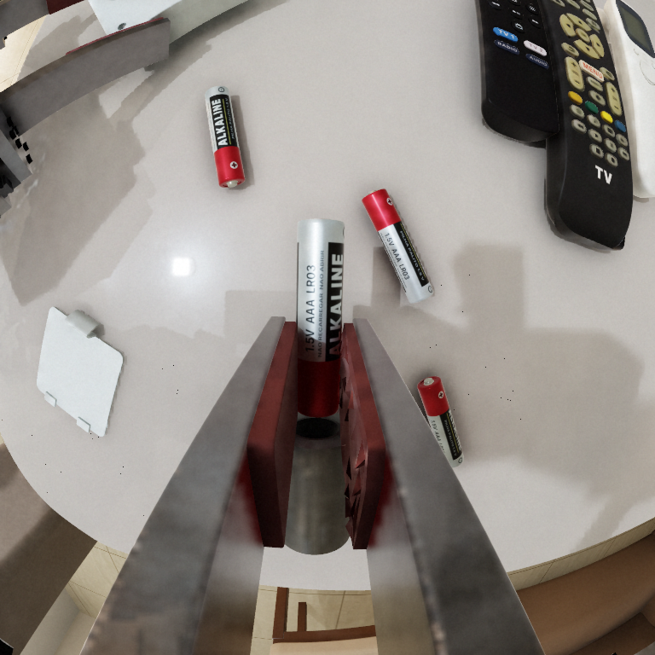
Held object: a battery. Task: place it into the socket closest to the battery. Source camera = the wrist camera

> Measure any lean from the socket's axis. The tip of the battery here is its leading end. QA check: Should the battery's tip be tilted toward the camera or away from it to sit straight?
The tip should be tilted 2.2° toward the camera.
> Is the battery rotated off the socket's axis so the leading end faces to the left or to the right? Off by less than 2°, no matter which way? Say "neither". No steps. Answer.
neither
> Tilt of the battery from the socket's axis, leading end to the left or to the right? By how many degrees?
0.2° right
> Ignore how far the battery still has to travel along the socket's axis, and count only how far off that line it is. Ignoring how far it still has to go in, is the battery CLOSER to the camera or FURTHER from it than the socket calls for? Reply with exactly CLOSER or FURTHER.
FURTHER
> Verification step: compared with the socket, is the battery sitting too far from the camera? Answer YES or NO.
YES
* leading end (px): (317, 412)
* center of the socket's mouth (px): (315, 427)
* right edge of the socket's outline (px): (338, 427)
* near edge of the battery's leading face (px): (317, 422)
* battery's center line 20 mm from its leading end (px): (318, 331)
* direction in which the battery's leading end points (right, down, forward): [-0.02, 0.98, 0.20]
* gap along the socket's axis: 3 mm
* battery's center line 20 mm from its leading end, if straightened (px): (319, 330)
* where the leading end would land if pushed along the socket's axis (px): (317, 423)
